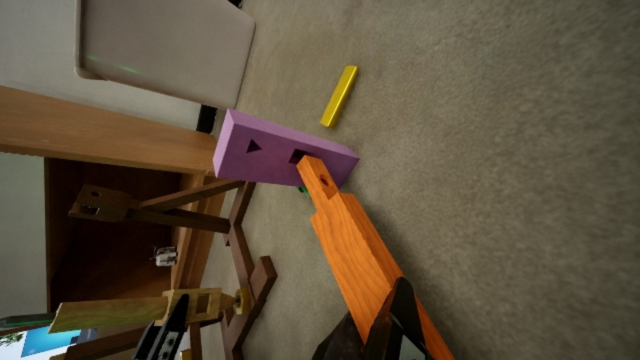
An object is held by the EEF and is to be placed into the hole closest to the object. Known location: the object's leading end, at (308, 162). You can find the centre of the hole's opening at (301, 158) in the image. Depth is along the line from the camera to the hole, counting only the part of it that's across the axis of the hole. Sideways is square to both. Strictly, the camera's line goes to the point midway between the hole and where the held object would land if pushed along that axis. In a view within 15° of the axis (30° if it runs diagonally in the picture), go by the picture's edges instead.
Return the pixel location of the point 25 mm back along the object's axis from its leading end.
(321, 186)

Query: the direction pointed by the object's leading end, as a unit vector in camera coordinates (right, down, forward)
[-0.40, -0.76, 0.52]

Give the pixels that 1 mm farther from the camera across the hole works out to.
1.0

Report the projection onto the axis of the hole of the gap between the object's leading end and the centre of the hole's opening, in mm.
3.3

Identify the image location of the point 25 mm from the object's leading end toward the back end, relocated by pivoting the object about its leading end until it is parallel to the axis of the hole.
(323, 181)

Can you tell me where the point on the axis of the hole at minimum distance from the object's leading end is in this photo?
(303, 160)

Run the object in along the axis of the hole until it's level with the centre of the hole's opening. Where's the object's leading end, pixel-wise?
(307, 160)

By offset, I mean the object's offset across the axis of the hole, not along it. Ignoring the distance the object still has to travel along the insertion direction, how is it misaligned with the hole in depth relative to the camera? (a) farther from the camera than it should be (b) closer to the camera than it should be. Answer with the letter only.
a

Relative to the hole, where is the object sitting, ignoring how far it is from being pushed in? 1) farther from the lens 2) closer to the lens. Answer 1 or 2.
1

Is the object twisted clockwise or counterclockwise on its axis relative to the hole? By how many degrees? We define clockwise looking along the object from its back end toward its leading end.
4 degrees clockwise

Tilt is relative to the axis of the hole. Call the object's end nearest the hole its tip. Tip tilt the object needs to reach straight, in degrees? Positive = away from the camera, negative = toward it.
+9°

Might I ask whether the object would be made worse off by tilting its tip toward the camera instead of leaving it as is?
Yes

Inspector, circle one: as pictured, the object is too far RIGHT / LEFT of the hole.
Right

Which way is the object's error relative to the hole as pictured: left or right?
Right

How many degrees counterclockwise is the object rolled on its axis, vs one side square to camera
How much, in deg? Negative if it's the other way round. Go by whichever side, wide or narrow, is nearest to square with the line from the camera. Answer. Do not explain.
35

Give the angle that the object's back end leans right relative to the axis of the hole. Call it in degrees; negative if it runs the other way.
-7
